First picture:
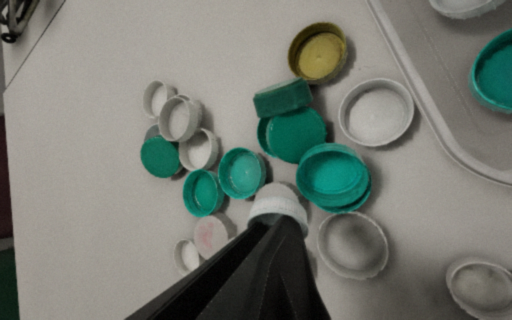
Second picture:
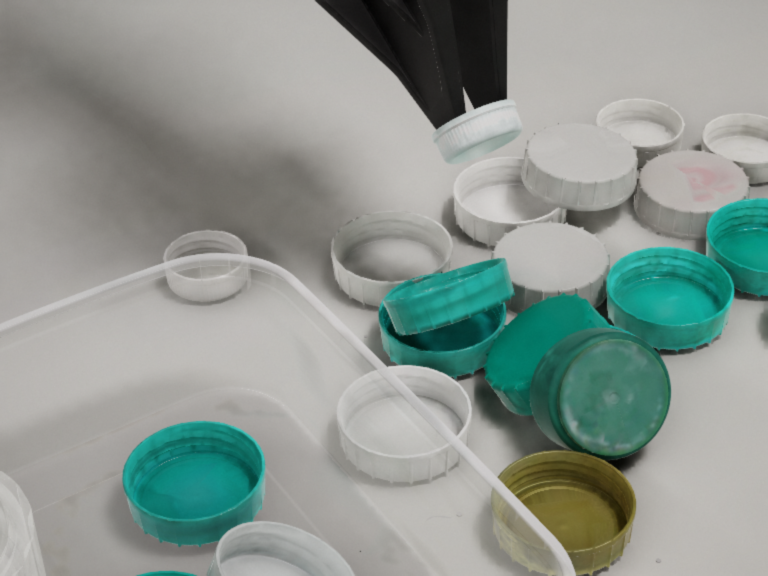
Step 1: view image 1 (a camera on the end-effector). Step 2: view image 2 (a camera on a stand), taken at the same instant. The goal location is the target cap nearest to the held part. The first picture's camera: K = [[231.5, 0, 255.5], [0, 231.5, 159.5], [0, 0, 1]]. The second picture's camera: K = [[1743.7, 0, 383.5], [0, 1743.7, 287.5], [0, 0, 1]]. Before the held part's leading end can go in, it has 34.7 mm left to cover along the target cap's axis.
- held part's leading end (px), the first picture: [278, 211]
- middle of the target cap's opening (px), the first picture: [330, 180]
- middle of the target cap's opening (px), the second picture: [444, 279]
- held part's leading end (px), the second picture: [485, 148]
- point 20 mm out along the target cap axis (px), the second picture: [423, 219]
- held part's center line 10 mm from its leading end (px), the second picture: [472, 119]
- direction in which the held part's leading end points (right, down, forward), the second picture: [0.39, 0.92, -0.11]
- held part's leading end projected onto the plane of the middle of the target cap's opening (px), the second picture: [521, 254]
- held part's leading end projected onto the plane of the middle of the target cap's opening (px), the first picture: [287, 171]

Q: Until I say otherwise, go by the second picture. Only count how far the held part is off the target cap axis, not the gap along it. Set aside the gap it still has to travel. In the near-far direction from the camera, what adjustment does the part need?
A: Move it farther from the camera.

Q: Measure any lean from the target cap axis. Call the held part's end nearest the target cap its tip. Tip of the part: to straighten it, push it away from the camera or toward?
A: Away

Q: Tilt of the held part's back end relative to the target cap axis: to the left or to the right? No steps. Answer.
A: left

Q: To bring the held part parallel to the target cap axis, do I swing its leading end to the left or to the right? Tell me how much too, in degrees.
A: 4° left

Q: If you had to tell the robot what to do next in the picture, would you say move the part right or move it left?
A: I'd say move it left.

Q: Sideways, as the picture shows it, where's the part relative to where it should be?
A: Too far right

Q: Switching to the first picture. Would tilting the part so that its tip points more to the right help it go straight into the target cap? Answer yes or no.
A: yes

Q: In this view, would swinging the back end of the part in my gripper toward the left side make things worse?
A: No

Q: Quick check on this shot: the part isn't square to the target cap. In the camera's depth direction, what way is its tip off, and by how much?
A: Toward the camera, 11°

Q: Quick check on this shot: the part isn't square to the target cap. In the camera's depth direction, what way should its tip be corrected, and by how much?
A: Away from the camera, 11°
